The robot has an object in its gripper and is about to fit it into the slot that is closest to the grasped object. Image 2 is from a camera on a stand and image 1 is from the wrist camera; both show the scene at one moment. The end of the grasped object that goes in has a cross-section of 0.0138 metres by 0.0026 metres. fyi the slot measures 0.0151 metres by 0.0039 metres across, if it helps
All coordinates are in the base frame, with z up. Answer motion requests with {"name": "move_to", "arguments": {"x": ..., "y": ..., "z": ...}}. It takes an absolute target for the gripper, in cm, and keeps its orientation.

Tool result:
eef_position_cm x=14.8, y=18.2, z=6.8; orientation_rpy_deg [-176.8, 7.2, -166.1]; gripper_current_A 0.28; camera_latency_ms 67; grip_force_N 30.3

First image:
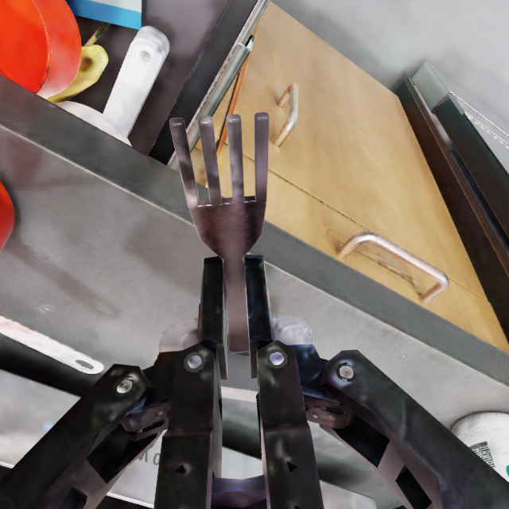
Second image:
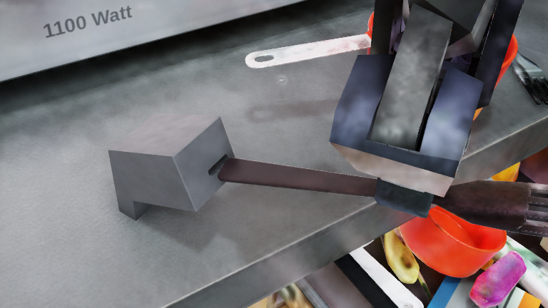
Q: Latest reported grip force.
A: 30.3 N
